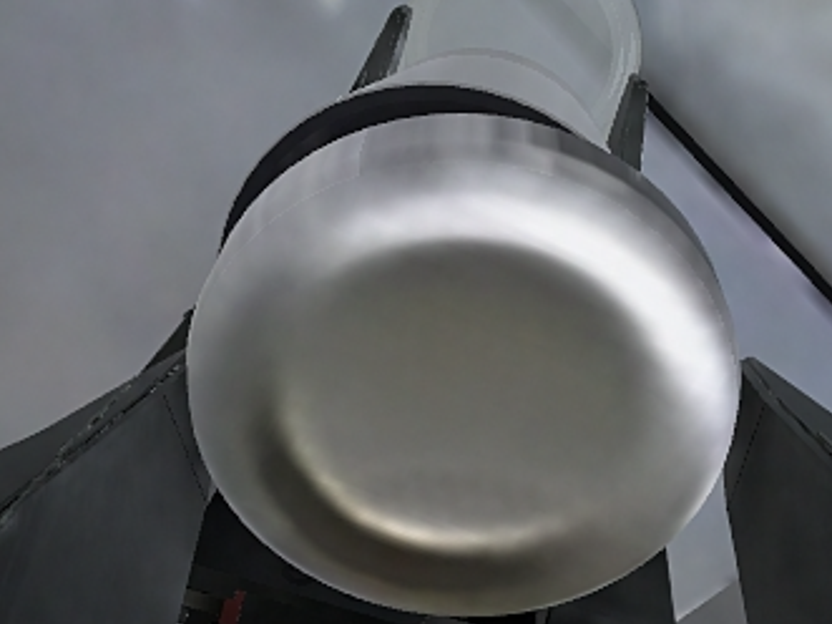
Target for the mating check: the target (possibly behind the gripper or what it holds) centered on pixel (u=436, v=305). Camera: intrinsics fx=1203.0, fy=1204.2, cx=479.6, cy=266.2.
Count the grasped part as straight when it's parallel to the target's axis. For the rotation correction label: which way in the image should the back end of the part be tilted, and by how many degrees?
Left, 6°

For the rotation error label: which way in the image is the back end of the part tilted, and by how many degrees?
Right, 6°

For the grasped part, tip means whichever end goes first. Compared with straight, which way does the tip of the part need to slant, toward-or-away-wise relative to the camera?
Away from the camera

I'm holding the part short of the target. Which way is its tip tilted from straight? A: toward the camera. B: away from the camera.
A

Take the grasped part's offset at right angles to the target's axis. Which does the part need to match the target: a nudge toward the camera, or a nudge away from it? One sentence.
It needs a nudge away from the camera.

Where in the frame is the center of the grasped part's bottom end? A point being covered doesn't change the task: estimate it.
x=464, y=359

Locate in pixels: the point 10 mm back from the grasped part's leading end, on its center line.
x=461, y=406

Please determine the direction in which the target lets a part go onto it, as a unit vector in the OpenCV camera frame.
[0.10, -0.37, 0.92]

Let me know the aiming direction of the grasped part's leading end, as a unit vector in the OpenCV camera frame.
[0.02, -0.47, 0.88]

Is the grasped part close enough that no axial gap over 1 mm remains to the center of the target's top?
no

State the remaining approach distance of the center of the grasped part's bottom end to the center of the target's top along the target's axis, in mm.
16.1 mm

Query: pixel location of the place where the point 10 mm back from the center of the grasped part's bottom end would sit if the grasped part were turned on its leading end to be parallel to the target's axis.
x=455, y=397

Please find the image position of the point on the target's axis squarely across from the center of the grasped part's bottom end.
x=419, y=357

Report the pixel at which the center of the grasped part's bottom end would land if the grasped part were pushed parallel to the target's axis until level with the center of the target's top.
x=477, y=306

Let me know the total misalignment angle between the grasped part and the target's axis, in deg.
8 deg
